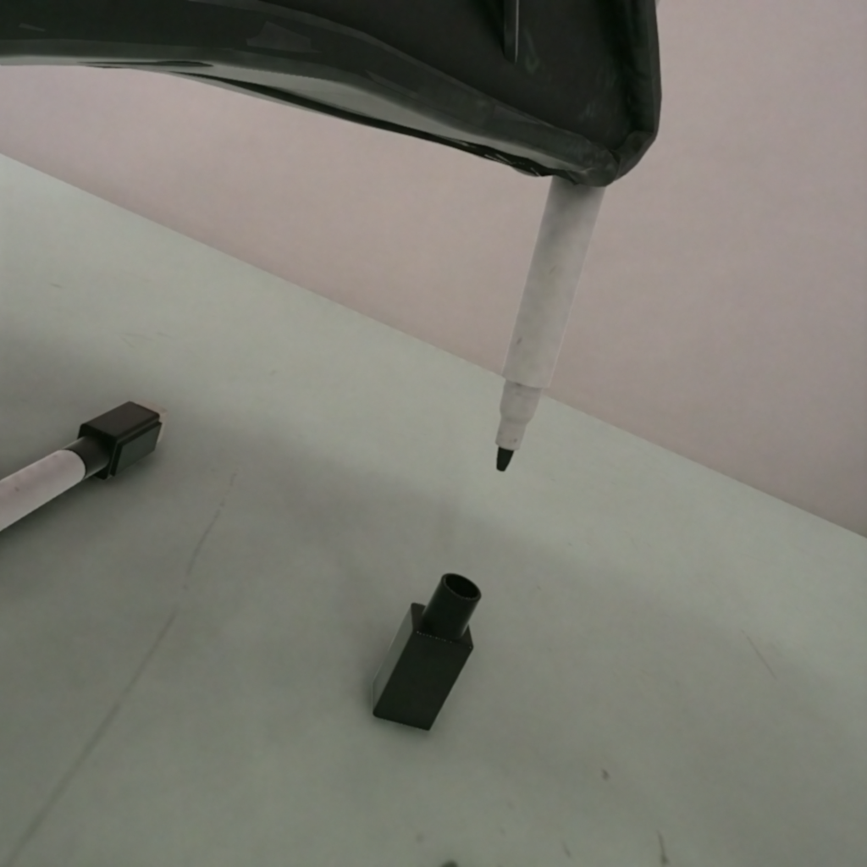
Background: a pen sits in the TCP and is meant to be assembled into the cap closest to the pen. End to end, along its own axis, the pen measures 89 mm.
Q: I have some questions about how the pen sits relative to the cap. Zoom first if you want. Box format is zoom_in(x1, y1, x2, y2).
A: zoom_in(340, 310, 680, 650)
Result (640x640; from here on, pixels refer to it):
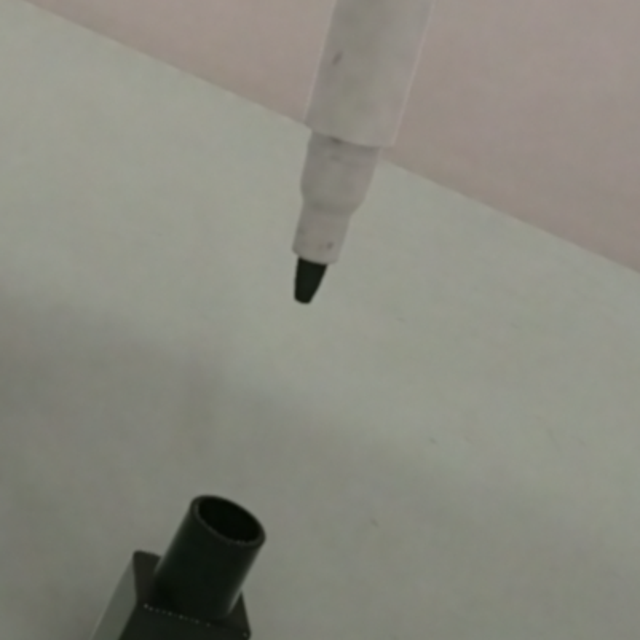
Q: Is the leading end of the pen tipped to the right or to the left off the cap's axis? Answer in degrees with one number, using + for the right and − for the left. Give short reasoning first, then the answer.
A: Leading end at (301, 302)
20 mm back along its center line: (352, 115)
If it were straight, that would be at (388, 127)
The difference has a component of 37.2 px to the left
At about 10.35 px/mm, that's 37.2 / 10.35 = 3.6 mm
Its back end leans asin(3.6 / 20) = 10° that way, so its leading end points to the right
Final answer: 10
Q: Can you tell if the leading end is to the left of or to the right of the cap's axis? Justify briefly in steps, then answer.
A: Leading end at (301, 302), cap at (228, 520)
Gap along the axis ≈ 26.5 mm
Pushed straight in, it lands at (198, 510)
Its miss has a component of 31.5 px to the left
Scale that way ≈ 9.28 px/mm
Offset = 31.5 / 9.28 = 3.4 mm
Final answer: Left
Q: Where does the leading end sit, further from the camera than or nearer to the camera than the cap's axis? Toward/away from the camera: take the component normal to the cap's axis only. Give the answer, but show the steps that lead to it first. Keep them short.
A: Leading end at (301, 302), cap at (228, 520)
Gap along the axis ≈ 26.5 mm
Pushed straight in, it lands at (198, 510)
Its miss has a component of 5.3 px nearer to the camera
Scale that way ≈ 4.43 px/mm
Offset = 5.3 / 4.43 = 1.2 mm
Final answer: Nearer
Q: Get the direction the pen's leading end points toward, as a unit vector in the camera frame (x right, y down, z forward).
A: [-0.22, 0.93, 0.31]
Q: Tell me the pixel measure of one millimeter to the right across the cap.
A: 9.3
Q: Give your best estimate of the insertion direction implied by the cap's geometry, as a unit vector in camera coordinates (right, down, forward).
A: [-0.39, 0.87, 0.30]
